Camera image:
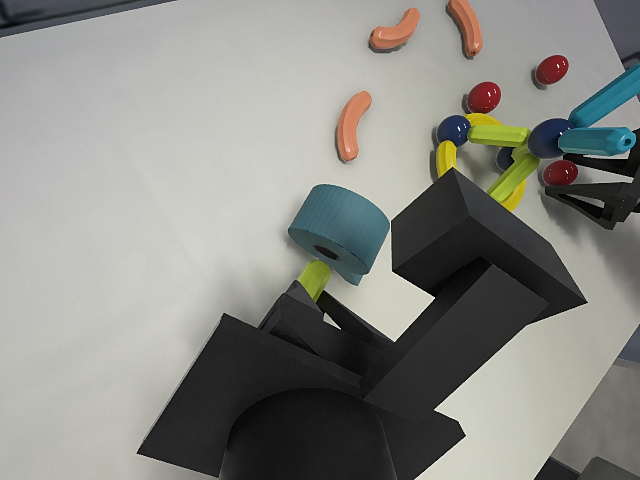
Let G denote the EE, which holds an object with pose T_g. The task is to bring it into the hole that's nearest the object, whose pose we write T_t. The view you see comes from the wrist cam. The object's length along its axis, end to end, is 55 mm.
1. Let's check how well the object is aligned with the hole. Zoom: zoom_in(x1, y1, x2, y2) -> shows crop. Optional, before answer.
zoom_in(280, 230, 380, 330)
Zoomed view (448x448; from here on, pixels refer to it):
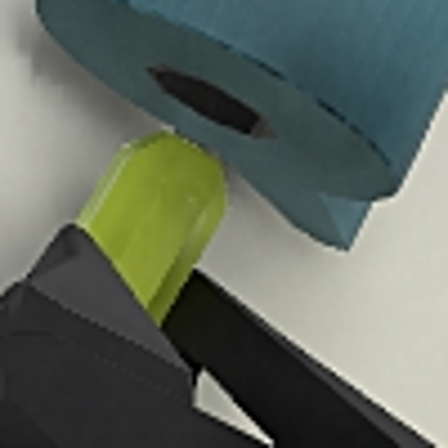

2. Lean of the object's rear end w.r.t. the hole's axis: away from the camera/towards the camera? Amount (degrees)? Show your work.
If it were straight, the object would be seen about 79° from end-on
It's seen about 93° from end-on
Its rear end leans 93 - 79 = 14° away from the camera, so its leading end points towards the camera
Answer: 14° away
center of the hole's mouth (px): x=210, y=102
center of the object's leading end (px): x=193, y=145
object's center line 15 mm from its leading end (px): x=144, y=228
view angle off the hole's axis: 77°
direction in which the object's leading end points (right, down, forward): [0.51, -0.86, 0.01]

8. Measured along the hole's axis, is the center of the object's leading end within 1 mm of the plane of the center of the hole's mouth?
no
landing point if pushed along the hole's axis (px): x=217, y=100
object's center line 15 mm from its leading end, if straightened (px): x=147, y=230
